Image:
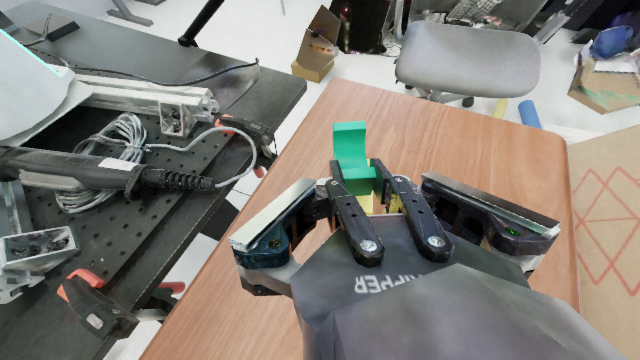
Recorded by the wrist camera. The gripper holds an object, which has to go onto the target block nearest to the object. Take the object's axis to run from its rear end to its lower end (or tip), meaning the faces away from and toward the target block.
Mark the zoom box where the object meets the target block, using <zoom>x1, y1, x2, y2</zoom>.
<zoom>290, 130, 400, 240</zoom>
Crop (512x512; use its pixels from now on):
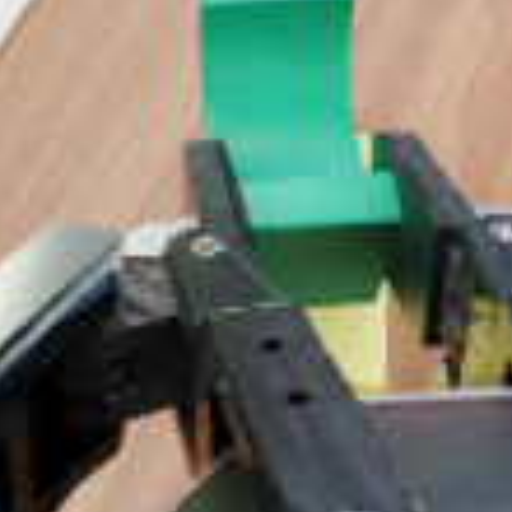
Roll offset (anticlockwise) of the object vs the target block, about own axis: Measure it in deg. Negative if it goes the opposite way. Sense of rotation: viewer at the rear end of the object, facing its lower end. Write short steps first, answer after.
Across its lower end, its midline runs from (207, 181) to (351, 172)
Matched to the target block, that would run from (207, 171) to (352, 183)
So it's rolled about 10° anticlockwise
Answer: 10
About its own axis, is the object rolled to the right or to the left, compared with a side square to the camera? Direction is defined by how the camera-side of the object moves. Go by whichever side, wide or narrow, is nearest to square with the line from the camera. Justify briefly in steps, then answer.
Across its lower end, its midline runs from (207, 181) to (351, 172)
Square to the camera, that would run from (208, 168) to (352, 186)
So it's rolled about 13° to the right
Answer: right
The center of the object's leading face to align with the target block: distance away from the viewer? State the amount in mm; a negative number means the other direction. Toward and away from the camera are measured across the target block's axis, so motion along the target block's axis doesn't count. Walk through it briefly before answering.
Lower end at (279, 177), target block at (319, 246)
Gap along the axis ≈ 17.2 mm
Pushed straight on, it lands at (273, 219)
Its miss has a component of 17.6 px away from the viewer
Scale that way ≈ 4.04 px/mm
Offset = 17.6 / 4.04 = 4.4 mm
Answer: -4.4
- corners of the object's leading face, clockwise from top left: (196, 68), (329, 59), (377, 306), (221, 315)
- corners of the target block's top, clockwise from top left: (259, 125), (389, 135), (388, 386), (239, 371)
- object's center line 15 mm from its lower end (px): (285, 132)
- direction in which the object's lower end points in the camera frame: [0.05, 0.52, 0.86]
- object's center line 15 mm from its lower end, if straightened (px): (286, 134)
